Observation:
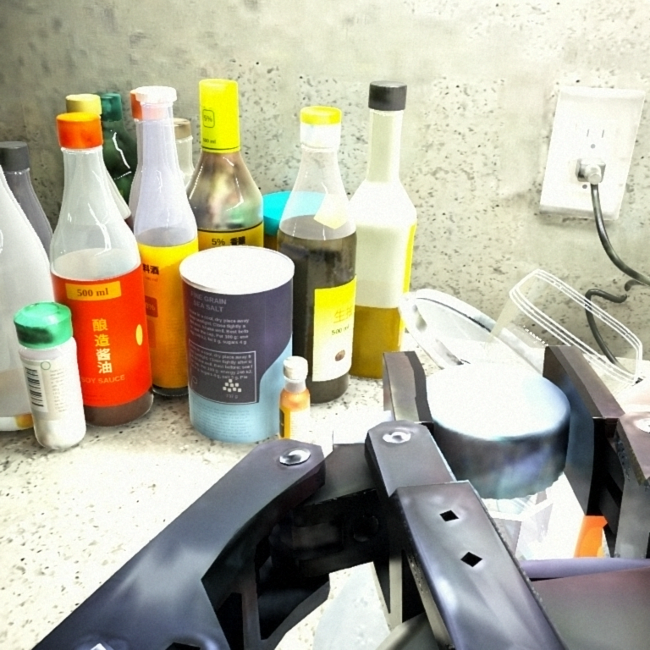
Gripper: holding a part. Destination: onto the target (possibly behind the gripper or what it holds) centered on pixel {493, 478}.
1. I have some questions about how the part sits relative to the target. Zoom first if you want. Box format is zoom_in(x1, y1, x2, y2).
zoom_in(380, 310, 640, 570)
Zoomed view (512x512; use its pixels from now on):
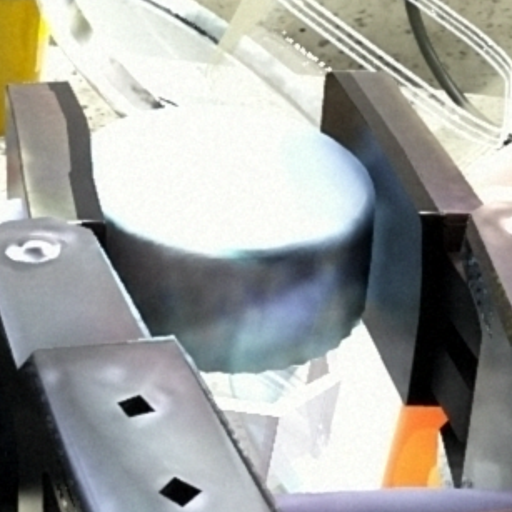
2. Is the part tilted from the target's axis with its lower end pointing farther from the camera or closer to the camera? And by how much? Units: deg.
Closer, 1°
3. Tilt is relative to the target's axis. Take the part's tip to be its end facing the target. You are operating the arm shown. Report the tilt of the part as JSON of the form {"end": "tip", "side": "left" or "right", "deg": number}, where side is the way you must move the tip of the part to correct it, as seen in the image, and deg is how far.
{"end": "tip", "side": "left", "deg": 4}
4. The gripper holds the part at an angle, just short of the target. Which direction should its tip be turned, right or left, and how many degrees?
Left, 4 degrees
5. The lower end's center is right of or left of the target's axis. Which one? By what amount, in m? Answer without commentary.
Left, 0.0022 m
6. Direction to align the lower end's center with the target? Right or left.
Right
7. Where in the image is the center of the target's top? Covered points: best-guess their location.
(223, 333)
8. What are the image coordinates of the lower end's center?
(211, 283)
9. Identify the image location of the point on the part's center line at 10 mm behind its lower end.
(217, 206)
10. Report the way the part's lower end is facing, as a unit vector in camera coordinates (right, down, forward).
[0.04, 0.91, 0.42]
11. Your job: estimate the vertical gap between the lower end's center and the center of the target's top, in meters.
0.0067 m
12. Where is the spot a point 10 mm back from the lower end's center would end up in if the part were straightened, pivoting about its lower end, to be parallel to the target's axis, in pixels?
(224, 208)
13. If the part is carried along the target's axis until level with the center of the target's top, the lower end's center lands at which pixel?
(203, 331)
